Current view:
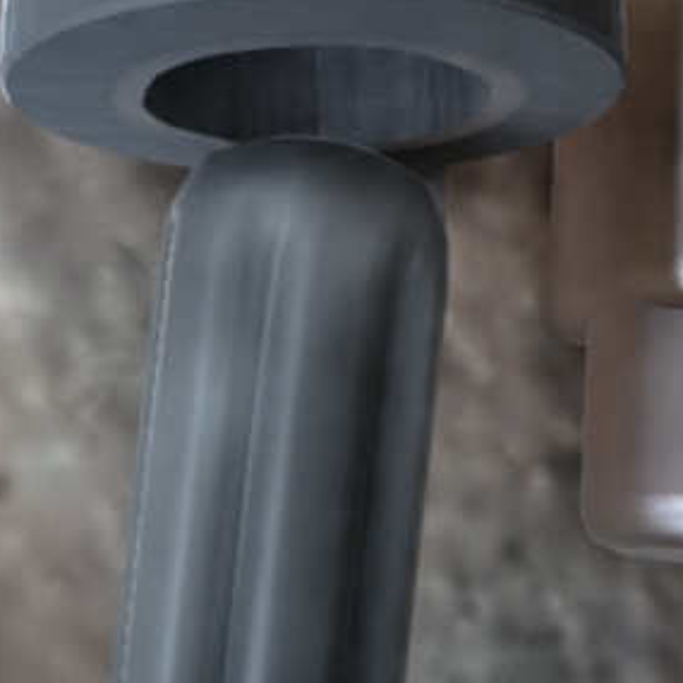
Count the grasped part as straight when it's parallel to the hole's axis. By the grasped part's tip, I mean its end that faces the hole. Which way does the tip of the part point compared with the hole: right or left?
Right

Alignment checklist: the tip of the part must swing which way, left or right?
left

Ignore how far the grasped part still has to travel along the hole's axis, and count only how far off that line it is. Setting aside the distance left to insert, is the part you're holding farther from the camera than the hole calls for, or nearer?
Farther

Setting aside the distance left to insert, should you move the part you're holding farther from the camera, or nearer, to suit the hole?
Nearer
